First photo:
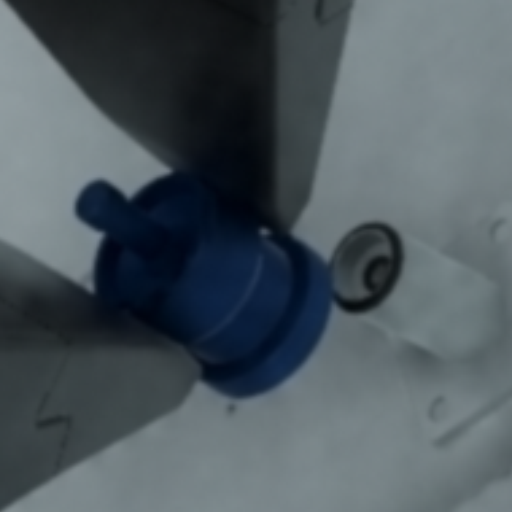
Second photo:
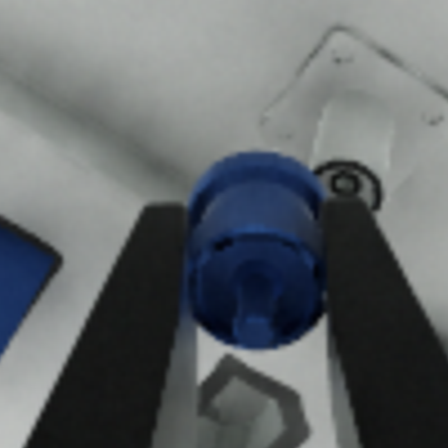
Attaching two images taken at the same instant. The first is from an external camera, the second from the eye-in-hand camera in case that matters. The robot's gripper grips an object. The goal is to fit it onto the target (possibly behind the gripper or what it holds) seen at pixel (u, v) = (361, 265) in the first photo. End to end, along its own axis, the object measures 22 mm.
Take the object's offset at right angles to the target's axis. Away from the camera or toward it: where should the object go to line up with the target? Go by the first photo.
Toward it

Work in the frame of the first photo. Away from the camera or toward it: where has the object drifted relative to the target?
Away from it

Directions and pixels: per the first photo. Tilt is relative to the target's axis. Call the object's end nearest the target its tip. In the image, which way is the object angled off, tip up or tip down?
Tip down

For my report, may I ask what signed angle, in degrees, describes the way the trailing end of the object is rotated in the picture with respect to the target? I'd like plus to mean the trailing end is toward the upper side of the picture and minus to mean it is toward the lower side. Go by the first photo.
+8°

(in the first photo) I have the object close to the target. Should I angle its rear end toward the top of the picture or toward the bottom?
Bottom

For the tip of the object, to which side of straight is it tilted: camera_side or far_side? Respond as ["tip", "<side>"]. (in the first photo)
["tip", "camera_side"]

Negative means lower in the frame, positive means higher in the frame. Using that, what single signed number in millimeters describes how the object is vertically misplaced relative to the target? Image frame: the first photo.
-8.0 mm
